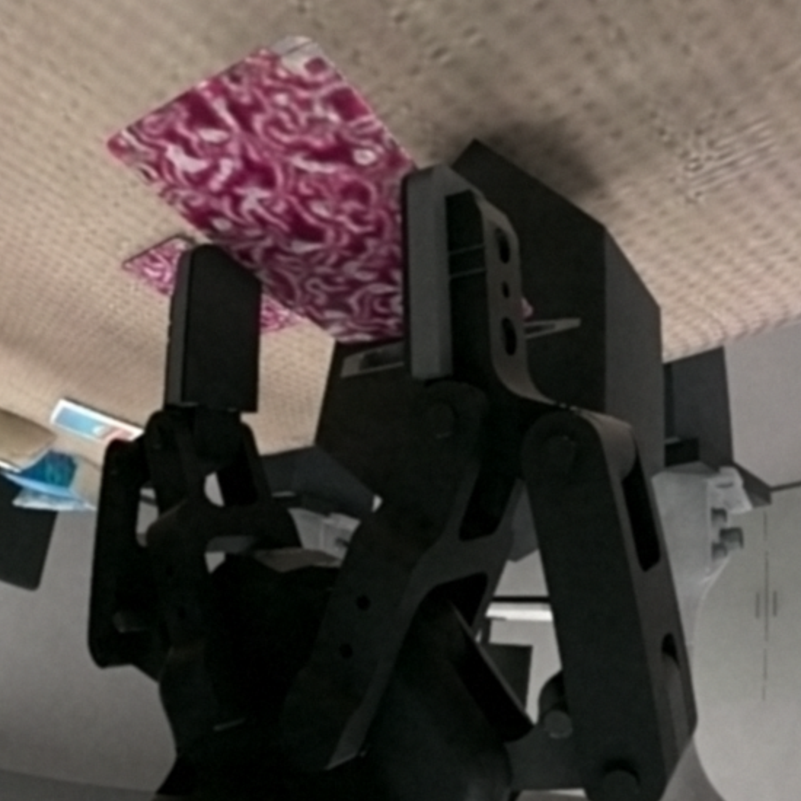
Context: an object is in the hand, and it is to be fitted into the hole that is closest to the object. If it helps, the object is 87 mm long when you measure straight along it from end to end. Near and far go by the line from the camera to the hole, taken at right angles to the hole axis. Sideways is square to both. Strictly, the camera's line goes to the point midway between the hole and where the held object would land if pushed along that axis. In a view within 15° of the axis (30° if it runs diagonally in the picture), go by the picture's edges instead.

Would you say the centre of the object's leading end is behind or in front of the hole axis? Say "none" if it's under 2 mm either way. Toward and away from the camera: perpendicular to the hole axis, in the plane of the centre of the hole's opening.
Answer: in front

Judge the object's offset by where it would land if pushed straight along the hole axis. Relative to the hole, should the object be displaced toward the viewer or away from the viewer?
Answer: Away from the viewer

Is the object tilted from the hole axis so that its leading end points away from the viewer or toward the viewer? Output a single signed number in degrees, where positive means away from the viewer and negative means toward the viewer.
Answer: 1

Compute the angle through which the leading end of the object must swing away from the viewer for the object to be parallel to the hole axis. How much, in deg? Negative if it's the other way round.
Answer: -1

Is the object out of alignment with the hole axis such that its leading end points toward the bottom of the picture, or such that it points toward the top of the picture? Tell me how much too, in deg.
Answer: down, 5 degrees
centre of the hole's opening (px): (448, 342)
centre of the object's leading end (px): (431, 331)
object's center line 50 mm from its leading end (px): (309, 214)
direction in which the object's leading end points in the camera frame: [0.54, 0.55, 0.64]
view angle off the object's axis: 44 degrees
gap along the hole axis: 11.8 mm
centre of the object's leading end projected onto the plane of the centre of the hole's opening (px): (456, 349)
